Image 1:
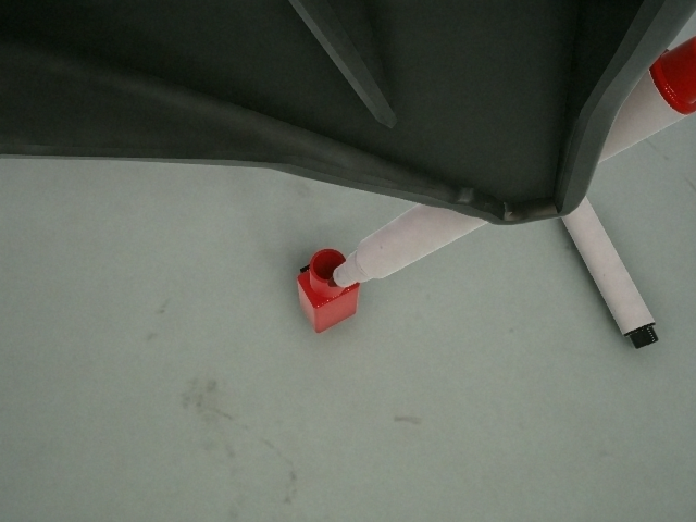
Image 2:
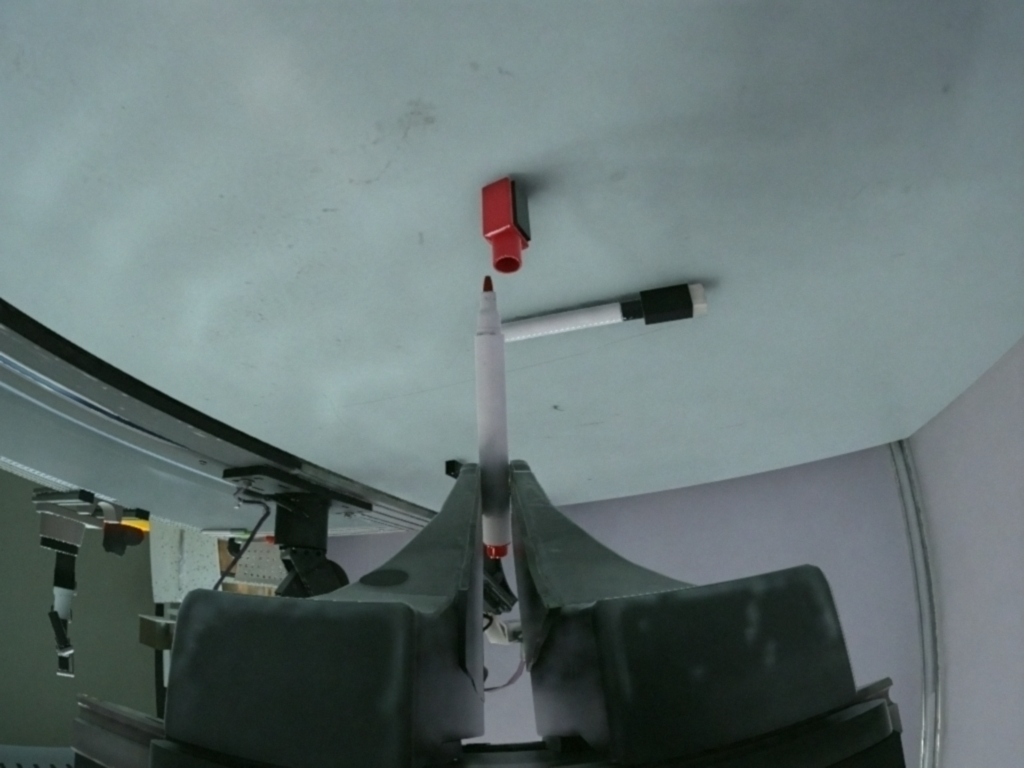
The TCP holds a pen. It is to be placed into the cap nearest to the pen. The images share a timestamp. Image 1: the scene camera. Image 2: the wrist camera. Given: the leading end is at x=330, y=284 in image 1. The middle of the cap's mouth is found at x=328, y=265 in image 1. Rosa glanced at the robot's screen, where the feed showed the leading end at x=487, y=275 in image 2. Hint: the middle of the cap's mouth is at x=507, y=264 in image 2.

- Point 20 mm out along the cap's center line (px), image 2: x=510, y=318
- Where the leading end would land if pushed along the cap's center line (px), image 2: x=487, y=266

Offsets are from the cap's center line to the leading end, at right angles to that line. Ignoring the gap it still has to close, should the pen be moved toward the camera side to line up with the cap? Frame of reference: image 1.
No

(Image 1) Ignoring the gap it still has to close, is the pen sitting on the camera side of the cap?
Yes
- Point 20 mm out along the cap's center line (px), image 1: x=328, y=230
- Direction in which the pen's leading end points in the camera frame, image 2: [-0.03, -1.00, -0.08]
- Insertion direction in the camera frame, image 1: [-0.03, 0.39, 0.92]
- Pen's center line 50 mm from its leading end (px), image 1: x=480, y=195
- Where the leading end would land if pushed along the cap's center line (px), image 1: x=330, y=289

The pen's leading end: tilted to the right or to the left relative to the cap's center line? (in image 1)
Left
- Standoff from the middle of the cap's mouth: 4 mm
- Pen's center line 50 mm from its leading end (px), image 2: x=493, y=438

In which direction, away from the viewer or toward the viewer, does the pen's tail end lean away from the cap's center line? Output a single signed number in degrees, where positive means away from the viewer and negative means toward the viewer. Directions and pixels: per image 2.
+30

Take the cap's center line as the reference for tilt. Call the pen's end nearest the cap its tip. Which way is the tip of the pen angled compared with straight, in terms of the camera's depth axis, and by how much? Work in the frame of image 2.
Toward the camera, 30°
